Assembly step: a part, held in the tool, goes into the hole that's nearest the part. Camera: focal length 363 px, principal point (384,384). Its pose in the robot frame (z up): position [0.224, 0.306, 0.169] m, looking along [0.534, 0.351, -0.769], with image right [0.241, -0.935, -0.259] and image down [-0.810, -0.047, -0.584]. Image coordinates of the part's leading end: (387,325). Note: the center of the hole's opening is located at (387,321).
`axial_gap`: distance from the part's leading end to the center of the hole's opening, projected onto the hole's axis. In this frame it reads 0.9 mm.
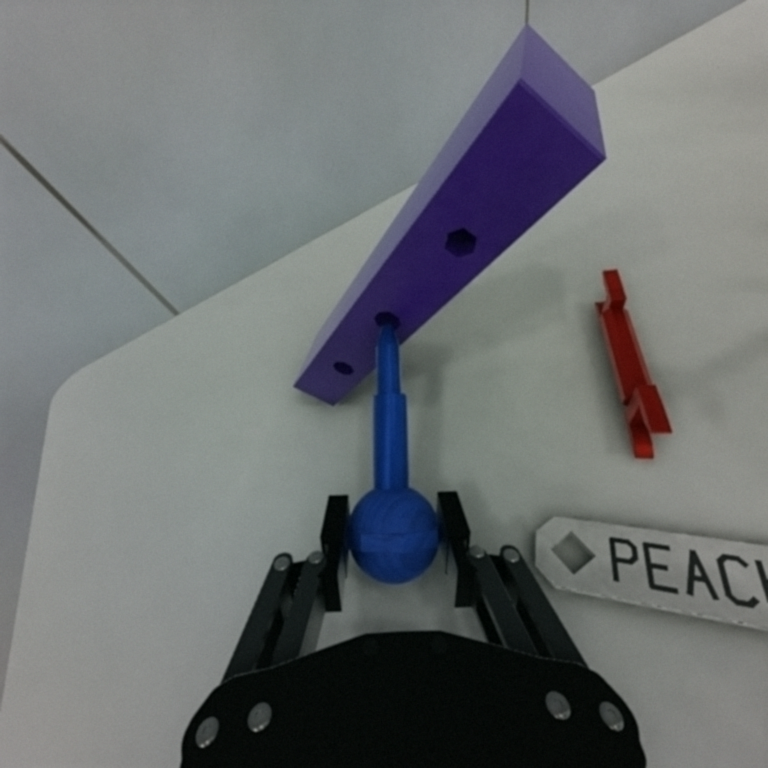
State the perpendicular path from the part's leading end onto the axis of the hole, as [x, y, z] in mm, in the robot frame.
[0.0, -0.2, 1.5]
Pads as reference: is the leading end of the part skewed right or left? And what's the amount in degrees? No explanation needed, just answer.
0 degrees
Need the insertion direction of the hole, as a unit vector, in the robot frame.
[1.00, 0.00, 0.00]
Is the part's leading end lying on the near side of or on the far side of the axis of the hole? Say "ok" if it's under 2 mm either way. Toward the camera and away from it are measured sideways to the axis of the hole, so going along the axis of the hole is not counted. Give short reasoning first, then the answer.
Leading end at (387,325), hole at (387,321)
Gap along the axis ≈ 0.9 mm
Pushed straight in, it lands at (387,324)
Its miss has a component of 2.5 px to the far side
Scale that way ≈ 1.66 px/mm
Offset = 2.5 / 1.66 = 1.5 mm
=> ok
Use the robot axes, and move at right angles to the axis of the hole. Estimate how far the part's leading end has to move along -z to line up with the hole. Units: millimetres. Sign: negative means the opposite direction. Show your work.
Move right ≈ -0.5 mm, along [0.00, -0.89, -0.46]
Move to the far side ≈ -1.5 mm, along [0.00, 0.46, -0.89]
z: -0.5 × -0.46 + -1.5 × -0.89 = 1.6 mm
=> -1.6
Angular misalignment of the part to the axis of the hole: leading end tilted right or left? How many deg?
left, 19 degrees
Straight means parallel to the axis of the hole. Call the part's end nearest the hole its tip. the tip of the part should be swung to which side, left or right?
right
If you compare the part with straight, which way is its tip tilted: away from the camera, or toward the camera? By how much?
Toward the camera, 21 degrees
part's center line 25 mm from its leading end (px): (389,386)
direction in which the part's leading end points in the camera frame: [-0.03, -0.98, 0.18]
